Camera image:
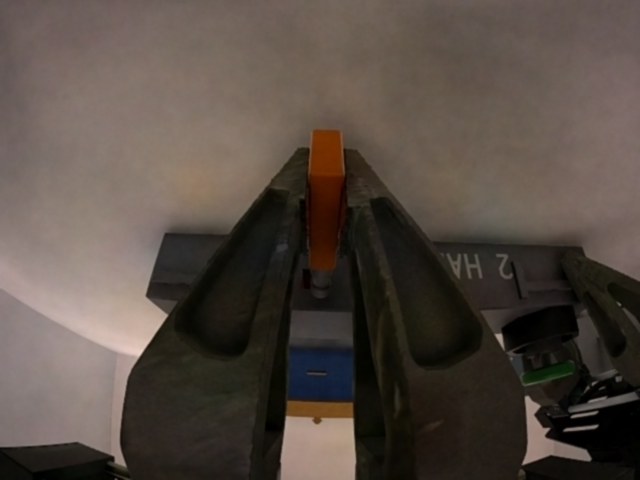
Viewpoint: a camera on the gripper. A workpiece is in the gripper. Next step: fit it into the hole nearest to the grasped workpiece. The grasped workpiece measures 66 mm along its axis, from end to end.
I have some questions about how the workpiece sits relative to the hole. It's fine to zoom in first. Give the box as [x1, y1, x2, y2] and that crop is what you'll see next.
[250, 230, 380, 360]
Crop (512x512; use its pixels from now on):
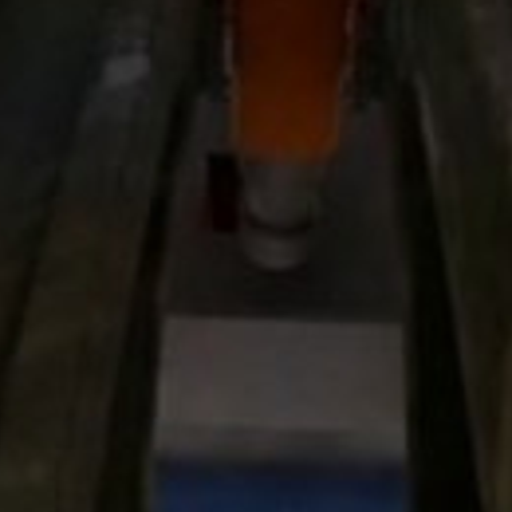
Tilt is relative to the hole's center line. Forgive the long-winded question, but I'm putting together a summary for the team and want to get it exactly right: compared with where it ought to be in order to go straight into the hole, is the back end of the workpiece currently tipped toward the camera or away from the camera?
Away
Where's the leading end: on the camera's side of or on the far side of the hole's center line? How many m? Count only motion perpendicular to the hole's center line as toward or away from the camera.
Camera's side, 0.0073 m
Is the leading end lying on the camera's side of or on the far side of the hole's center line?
Camera's side
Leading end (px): [277, 237]
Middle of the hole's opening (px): [245, 193]
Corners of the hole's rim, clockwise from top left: [204, 153], [289, 156], [287, 235], [198, 232]
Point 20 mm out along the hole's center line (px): [240, 101]
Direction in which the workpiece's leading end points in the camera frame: [-0.02, 0.64, 0.77]
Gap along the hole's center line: 0.0048 m
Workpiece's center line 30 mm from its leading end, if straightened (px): [278, 87]
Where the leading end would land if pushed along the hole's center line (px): [277, 255]
